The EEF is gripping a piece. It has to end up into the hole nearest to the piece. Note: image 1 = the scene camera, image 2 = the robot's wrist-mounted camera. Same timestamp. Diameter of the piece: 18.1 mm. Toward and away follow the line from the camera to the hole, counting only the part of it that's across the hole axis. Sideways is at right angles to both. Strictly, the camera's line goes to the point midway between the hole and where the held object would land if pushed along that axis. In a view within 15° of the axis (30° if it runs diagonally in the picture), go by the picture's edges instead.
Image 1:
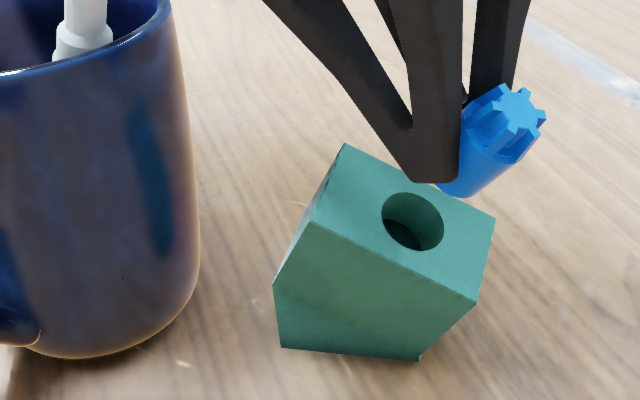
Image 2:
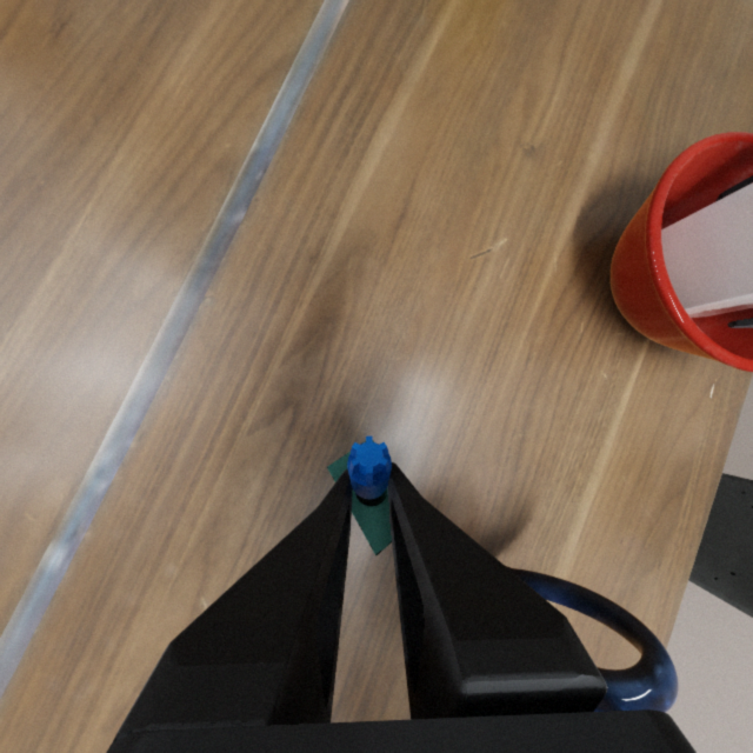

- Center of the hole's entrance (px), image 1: (413, 220)
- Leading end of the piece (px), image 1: (453, 168)
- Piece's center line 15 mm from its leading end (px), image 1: (486, 139)
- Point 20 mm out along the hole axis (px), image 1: (444, 181)
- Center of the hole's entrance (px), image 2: (371, 486)
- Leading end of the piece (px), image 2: (369, 478)
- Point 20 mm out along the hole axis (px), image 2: (371, 479)
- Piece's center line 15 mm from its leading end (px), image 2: (369, 467)
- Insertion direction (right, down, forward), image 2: [-0.01, 0.56, 0.83]
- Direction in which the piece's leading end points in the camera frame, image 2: [-0.02, 0.67, 0.74]
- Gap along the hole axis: 25 mm
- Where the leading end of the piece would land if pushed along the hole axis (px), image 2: (370, 487)
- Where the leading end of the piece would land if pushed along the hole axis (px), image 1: (413, 218)
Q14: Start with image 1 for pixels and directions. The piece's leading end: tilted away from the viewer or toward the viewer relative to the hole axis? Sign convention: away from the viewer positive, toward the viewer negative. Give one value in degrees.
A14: +3
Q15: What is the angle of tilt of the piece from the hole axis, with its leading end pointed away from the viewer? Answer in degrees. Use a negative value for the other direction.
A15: +3
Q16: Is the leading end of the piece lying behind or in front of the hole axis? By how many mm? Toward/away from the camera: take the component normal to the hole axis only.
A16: 1 mm behind
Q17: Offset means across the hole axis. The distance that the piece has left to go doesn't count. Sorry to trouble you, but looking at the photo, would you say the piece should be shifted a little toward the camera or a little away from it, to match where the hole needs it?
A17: toward
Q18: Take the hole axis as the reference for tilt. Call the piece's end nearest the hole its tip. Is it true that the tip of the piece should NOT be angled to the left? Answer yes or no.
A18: yes
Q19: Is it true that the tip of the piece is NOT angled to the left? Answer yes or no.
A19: no
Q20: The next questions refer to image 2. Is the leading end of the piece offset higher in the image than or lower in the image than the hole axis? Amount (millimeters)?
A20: 1 mm lower
